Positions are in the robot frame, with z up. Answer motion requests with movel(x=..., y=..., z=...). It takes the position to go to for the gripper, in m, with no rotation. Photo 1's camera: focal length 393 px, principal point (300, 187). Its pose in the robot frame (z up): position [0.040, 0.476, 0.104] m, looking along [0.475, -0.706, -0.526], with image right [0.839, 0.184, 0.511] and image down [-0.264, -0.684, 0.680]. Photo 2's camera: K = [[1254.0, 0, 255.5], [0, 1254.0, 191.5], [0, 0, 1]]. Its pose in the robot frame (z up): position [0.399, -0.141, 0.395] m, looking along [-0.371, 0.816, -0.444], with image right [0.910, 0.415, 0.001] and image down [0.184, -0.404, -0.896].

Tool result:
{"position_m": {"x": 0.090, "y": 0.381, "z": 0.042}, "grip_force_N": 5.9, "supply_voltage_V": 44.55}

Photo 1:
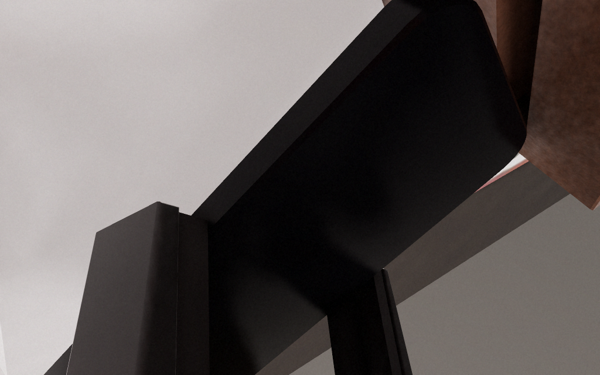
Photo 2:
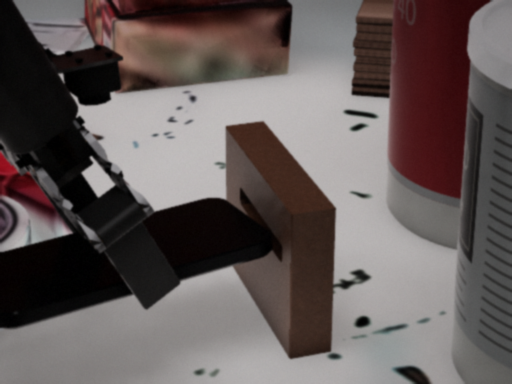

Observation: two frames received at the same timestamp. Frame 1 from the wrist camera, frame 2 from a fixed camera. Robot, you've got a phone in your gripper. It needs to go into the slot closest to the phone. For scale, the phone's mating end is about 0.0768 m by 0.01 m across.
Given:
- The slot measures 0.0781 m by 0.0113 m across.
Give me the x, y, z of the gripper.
{"x": 0.090, "y": 0.381, "z": 0.042}
